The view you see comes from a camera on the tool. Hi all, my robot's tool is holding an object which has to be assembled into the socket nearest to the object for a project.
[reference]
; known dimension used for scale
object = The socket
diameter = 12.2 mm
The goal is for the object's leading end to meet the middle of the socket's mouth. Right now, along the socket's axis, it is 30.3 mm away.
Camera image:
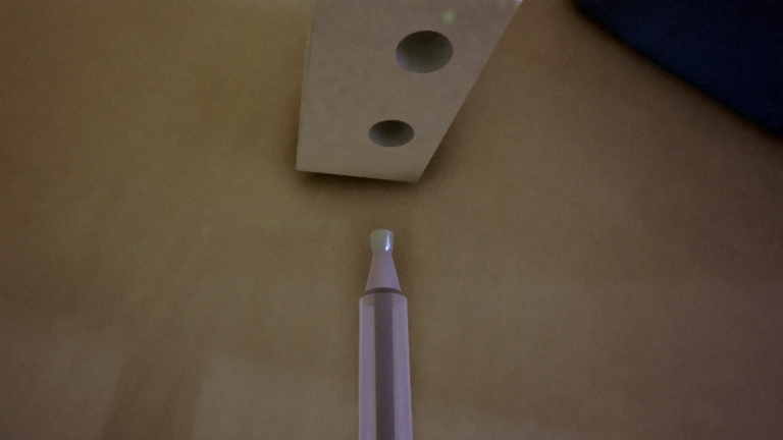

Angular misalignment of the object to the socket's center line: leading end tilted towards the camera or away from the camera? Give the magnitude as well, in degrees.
3 deg away
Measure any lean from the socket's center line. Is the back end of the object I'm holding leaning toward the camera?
Yes.
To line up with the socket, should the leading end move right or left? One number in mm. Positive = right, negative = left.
2.7
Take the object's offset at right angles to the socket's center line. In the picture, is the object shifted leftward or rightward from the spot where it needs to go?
It's shifted leftward.
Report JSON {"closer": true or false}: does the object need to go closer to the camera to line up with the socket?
{"closer": false}
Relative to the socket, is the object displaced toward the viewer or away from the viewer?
Toward the viewer
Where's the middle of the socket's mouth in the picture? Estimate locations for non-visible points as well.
(391, 134)
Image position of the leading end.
(381, 234)
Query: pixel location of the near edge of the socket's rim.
(391, 119)
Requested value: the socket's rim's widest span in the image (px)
46
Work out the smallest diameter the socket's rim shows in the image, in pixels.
27
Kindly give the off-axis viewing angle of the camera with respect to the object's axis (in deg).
64
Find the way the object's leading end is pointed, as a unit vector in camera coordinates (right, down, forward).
[-0.03, -0.88, 0.47]
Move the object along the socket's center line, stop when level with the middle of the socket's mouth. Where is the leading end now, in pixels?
(380, 128)
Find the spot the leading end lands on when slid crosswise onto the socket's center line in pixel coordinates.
(393, 238)
